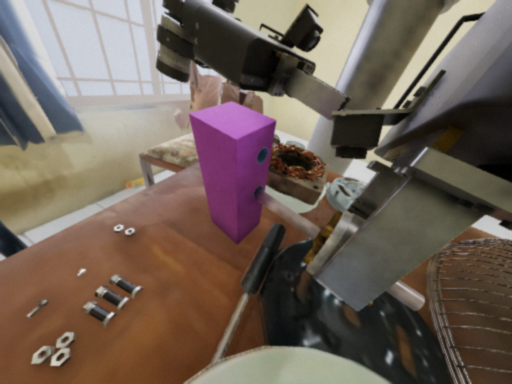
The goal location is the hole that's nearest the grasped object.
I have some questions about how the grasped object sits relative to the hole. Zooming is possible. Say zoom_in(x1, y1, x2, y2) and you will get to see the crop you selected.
zoom_in(210, 150, 310, 250)
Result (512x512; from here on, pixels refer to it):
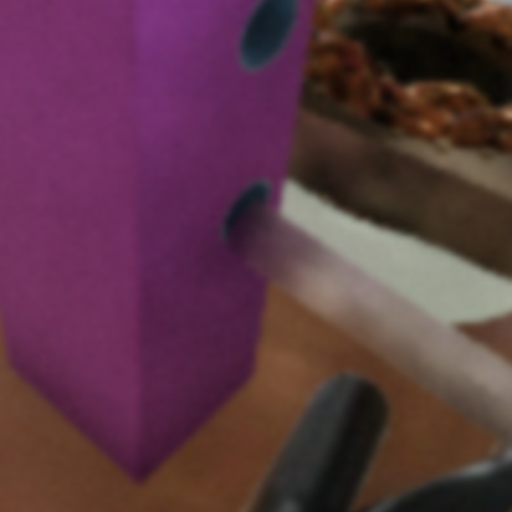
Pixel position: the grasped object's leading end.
[245, 226]
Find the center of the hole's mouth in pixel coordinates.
[246, 212]
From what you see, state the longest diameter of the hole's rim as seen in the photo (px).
71
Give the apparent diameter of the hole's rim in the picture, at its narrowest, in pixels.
28
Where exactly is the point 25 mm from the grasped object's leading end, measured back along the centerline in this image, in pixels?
[365, 308]
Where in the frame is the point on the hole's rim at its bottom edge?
[226, 241]
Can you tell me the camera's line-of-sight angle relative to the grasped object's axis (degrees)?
66.7
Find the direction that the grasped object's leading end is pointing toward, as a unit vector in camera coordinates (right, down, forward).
[-0.76, -0.51, 0.41]
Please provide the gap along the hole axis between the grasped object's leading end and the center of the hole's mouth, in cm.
0.04
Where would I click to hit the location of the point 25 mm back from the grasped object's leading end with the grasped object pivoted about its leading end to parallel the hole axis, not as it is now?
[365, 309]
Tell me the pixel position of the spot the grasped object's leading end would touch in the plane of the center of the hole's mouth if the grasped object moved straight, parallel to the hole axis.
[243, 225]
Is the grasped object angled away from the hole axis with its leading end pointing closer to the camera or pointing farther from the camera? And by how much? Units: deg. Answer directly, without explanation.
0.0°
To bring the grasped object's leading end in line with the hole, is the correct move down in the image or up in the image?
up
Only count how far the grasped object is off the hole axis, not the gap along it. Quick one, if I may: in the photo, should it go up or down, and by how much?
Up, 2.1 mm
